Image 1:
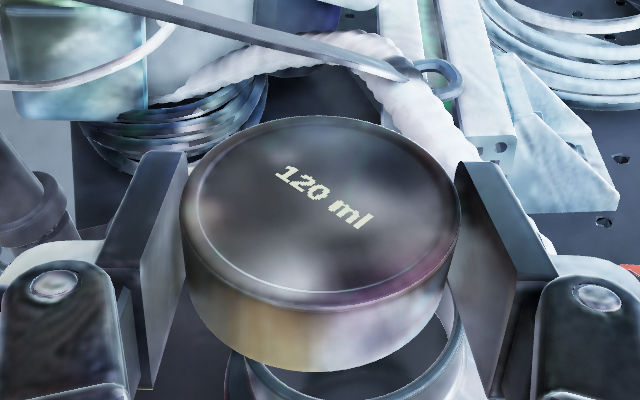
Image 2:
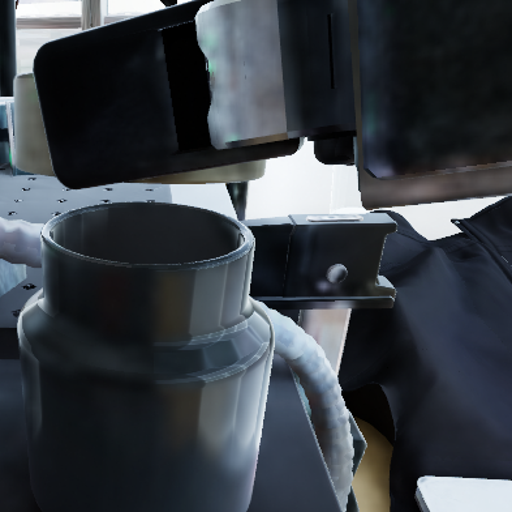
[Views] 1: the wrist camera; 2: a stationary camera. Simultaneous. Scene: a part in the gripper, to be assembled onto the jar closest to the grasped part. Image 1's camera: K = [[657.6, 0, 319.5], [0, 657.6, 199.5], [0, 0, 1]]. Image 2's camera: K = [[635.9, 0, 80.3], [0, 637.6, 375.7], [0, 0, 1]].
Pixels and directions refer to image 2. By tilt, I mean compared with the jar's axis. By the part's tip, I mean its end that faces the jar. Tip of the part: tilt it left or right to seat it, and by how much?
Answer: Right by 2°

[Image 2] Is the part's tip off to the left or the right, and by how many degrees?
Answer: The left, 2°

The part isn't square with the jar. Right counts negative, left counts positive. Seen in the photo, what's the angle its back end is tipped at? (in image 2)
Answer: -2°

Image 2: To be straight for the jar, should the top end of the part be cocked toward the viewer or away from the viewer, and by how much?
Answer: Toward the viewer, 8°

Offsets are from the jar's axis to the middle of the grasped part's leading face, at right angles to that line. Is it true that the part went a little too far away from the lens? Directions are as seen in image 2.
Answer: No

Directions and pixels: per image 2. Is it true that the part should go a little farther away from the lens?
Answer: Yes

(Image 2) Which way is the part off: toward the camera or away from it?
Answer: Toward the camera, 5.3 mm.

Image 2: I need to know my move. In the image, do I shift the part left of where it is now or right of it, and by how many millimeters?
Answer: Right of it, 2.0 mm
